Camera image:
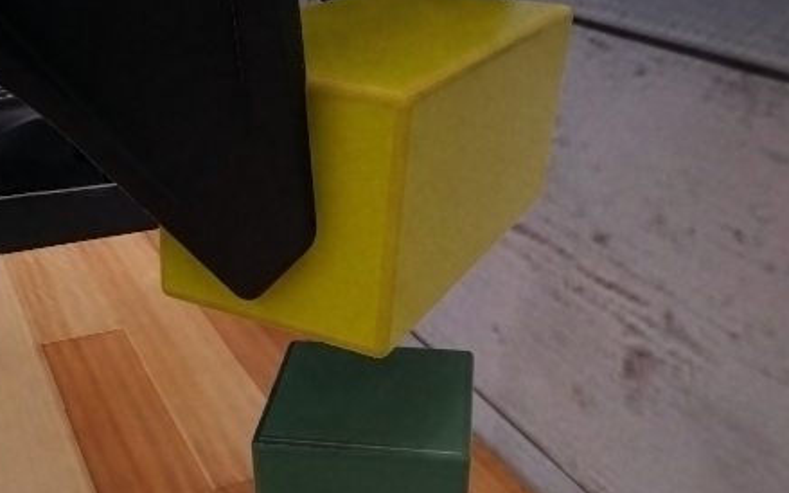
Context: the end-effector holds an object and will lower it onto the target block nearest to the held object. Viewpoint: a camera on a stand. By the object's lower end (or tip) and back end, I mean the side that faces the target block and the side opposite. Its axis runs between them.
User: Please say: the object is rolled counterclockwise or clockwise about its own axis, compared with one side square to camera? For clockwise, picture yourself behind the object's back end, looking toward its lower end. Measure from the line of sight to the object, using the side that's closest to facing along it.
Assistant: Clockwise
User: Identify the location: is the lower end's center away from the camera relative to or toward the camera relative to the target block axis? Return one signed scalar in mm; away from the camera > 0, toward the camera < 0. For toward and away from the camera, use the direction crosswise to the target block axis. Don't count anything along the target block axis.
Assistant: 2.6
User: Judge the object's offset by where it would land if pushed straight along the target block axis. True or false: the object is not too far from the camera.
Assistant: False
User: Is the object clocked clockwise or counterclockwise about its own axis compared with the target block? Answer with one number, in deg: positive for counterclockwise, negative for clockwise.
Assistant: -19
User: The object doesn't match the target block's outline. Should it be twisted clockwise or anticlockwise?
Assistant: anticlockwise
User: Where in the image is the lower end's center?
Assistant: (377, 241)
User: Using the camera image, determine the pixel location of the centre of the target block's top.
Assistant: (370, 390)
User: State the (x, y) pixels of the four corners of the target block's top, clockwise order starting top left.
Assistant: (288, 337), (473, 348), (470, 455), (249, 439)
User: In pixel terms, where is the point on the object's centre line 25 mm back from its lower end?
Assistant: (393, 52)
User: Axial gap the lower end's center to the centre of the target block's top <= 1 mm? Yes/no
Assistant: No
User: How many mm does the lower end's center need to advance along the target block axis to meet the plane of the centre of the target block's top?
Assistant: 21.8 mm
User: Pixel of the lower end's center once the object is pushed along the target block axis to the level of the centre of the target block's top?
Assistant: (375, 381)
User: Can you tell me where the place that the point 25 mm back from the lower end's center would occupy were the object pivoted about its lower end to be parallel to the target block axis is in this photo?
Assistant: (379, 51)
